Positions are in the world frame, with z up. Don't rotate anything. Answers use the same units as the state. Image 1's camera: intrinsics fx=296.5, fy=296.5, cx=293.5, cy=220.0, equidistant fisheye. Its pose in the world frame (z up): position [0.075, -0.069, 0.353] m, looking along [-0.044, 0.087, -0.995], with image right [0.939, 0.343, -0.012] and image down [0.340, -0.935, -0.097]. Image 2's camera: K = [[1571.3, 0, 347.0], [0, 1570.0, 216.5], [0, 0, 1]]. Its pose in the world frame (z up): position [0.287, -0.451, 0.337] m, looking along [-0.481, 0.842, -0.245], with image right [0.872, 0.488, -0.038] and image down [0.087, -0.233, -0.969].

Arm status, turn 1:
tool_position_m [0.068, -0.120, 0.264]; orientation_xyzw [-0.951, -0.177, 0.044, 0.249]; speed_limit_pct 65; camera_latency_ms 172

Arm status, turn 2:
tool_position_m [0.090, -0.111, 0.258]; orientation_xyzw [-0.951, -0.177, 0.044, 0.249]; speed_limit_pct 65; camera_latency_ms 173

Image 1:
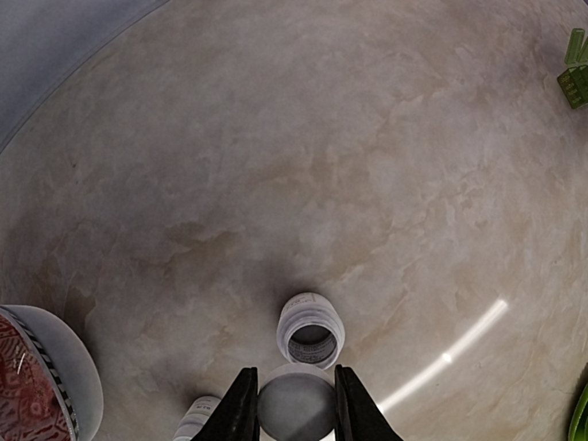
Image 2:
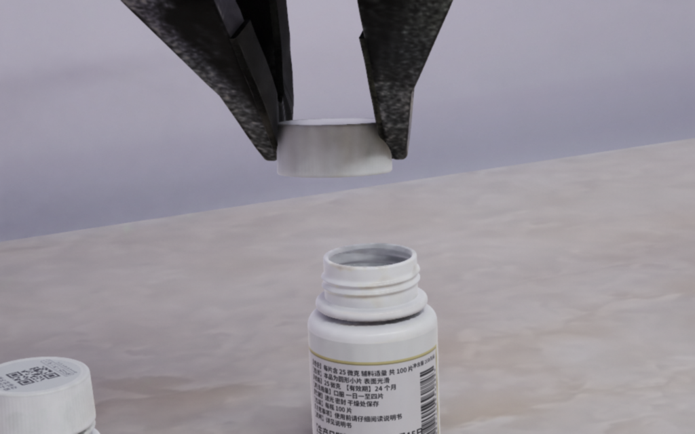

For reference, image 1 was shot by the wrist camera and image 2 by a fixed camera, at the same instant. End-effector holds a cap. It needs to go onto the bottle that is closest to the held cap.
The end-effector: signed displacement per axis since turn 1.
[0.022, 0.009, -0.006]
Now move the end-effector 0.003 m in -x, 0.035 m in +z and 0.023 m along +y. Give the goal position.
[0.087, -0.088, 0.293]
